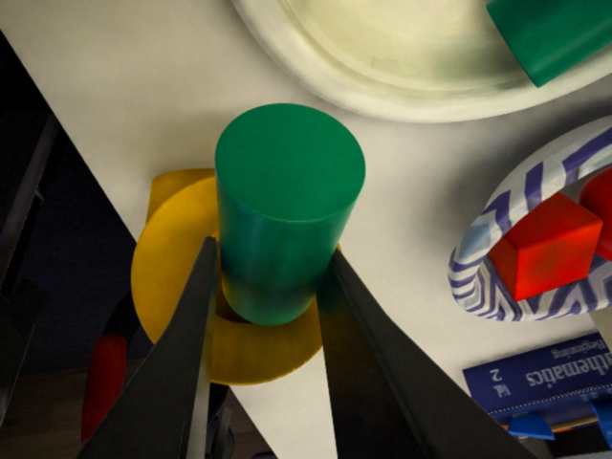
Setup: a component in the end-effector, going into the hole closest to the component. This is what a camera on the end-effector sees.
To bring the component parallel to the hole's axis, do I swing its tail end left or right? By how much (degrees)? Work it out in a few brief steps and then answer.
Leading end at (269, 279)
50 mm back along its center line: (287, 186)
If it were straight, that would be at (318, 237)
The difference has a component of 29.6 px left
At about 4.65 px/mm, that's 29.6 / 4.65 = 6.4 mm
Its tail end leans asin(6.4 / 50) = 7° that way, so its leading end points right
=> Right, 7 deg
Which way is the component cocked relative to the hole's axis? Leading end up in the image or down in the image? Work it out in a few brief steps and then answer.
Leading end at (269, 279)
50 mm back along its center line: (287, 186)
If it were straight, that would be at (318, 237)
The difference has a component of 50.5 px up in the image
At about 4.53 px/mm, that's 50.5 / 4.53 = 11.1 mm
Its tail end leans asin(11.1 / 50) = 13° that way, so its leading end points down in the image
=> Down
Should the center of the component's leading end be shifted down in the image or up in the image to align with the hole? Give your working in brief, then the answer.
Leading end at (269, 279), hole at (246, 271)
Gap along the axis ≈ 4.8 mm
Pushed straight in, it lands at (266, 282)
Its miss has a component of 9.6 px down in the image
Scale that way ≈ 3.09 px/mm
Offset = 9.6 / 3.09 = 3.1 mm
=> Up
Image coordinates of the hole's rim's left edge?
(193, 269)
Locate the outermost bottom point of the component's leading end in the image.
(269, 326)
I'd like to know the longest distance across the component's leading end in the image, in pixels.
95 px
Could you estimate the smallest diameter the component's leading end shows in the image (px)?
87 px
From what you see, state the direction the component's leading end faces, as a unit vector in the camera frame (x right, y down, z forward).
[-0.14, 0.50, 0.86]
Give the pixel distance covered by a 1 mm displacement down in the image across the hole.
3.1
